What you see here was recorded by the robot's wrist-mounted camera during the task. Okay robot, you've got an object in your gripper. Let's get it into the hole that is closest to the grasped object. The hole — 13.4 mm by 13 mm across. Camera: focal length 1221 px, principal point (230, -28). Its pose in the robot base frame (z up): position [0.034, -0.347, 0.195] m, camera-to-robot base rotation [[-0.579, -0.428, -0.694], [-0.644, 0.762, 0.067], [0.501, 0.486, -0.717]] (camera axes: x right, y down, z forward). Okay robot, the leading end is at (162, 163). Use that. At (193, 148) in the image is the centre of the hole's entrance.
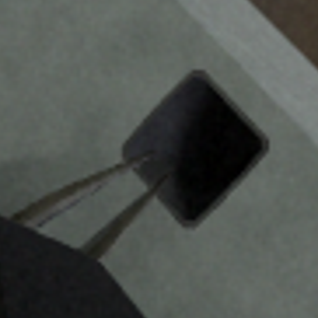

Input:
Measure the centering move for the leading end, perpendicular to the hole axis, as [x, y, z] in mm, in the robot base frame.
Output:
[0.7, -1.7, -1.6]

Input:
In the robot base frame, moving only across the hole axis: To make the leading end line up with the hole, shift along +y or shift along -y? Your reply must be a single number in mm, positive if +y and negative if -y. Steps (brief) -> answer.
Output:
Move down in the image ≈ -2.4 mm, along [-0.20, 0.85, 0.49]
Move farther from the camera ≈ 0.6 mm, along [0.33, 0.53, -0.78]
y: -2.4 × 0.85 + 0.6 × 0.53 = -1.7 mm
So: -1.7

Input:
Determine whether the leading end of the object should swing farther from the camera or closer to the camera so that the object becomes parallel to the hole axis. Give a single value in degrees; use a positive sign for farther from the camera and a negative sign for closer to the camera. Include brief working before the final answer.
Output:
Leading end at (162, 163)
30 mm back along its center line: (76, 226)
If it were straight, that would be at (30, 141)
The difference has a component of 55.2 px closer to the camera
At about 9.94 px/mm, that's 55.2 / 9.94 = 5.6 mm
Its back end leans asin(5.6 / 30) = 11° that way, so its leading end points farther from the camera
So: -11

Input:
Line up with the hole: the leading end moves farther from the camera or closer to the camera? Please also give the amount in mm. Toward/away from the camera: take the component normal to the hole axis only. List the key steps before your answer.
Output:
Leading end at (162, 163), hole at (193, 148)
Gap along the axis ≈ 9.8 mm
Pushed straight in, it lands at (194, 168)
Its miss has a component of 4.3 px closer to the camera
Scale that way ≈ 7.72 px/mm
Offset = 4.3 / 7.72 = 0.6 mm
So: farther, 0.6 mm

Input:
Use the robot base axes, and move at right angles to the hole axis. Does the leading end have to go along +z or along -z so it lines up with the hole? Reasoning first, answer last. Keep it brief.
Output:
Move down in the image ≈ -2.4 mm, along [-0.20, 0.85, 0.49]
Move farther from the camera ≈ 0.6 mm, along [0.33, 0.53, -0.78]
z: -2.4 × 0.49 + 0.6 × -0.78 = -1.6 mm
So: -z

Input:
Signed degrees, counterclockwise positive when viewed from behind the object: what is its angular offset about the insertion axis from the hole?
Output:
-12

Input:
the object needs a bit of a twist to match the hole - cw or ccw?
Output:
ccw

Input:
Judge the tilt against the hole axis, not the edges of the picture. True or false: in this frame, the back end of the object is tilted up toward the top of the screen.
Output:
False

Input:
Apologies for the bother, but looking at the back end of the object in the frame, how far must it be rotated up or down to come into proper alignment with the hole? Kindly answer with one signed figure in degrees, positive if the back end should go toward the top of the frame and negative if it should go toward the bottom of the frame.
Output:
+13°

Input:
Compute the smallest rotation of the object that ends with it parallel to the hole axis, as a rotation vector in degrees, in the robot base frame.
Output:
[2, 16, -5]
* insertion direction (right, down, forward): [0.34, 0.21, 0.92]
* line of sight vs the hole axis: 22°
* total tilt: 17°
